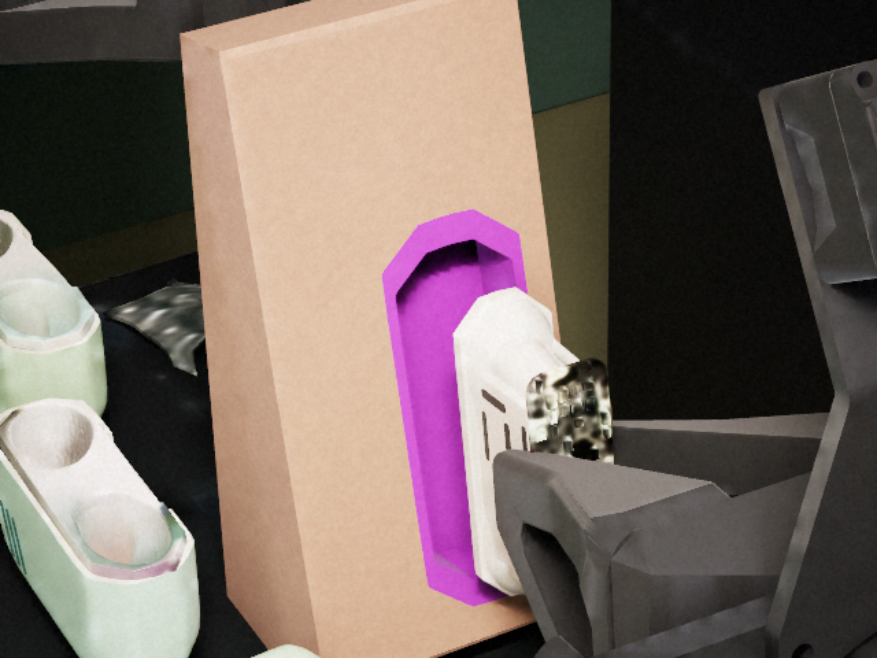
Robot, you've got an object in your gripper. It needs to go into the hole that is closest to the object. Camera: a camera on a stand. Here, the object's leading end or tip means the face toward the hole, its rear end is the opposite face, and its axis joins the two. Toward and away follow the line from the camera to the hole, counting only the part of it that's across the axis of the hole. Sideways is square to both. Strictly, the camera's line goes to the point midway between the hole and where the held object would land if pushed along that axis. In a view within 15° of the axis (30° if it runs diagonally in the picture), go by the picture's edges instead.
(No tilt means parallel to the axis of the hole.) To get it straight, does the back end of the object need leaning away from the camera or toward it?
Toward the camera

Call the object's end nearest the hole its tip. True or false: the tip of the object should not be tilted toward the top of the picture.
True

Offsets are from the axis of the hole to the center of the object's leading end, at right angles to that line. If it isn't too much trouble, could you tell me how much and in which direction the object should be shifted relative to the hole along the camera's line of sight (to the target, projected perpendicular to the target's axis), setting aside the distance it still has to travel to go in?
3.6 mm toward the camera

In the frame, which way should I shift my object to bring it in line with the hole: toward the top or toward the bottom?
top
